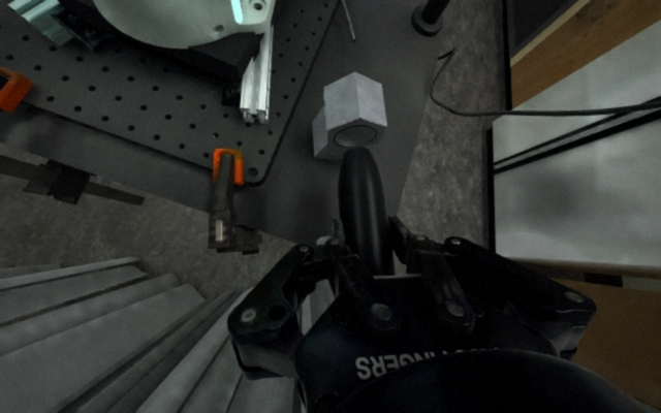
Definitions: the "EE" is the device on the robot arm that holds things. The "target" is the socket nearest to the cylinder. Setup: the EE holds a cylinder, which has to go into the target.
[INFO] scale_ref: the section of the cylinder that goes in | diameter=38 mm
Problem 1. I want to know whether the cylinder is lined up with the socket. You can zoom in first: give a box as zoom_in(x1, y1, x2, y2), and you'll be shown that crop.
zoom_in(250, 40, 490, 280)
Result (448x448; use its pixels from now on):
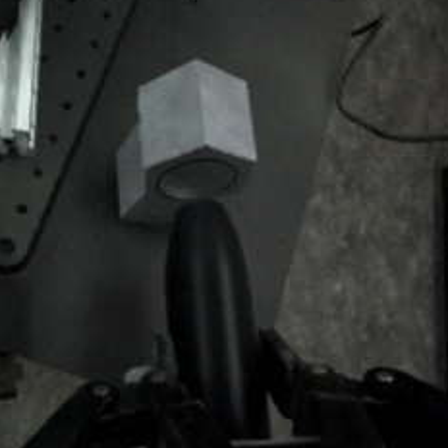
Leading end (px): (199, 211)
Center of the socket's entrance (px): (196, 181)
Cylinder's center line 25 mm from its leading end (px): (204, 259)
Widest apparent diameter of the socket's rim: 74 px
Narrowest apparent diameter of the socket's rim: 36 px
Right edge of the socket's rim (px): (233, 176)
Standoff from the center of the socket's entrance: 23.4 mm
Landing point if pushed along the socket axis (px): (194, 166)

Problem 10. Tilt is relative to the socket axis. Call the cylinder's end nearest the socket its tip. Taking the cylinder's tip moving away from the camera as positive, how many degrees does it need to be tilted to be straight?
-6°

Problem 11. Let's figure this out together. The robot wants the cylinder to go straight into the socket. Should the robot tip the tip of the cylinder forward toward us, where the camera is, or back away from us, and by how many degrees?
Forward toward us, 6 degrees.

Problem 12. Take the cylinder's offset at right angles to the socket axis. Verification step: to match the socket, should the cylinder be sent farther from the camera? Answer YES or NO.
YES

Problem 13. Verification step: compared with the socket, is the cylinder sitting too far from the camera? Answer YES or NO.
NO

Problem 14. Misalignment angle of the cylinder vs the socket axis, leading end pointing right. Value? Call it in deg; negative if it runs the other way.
0
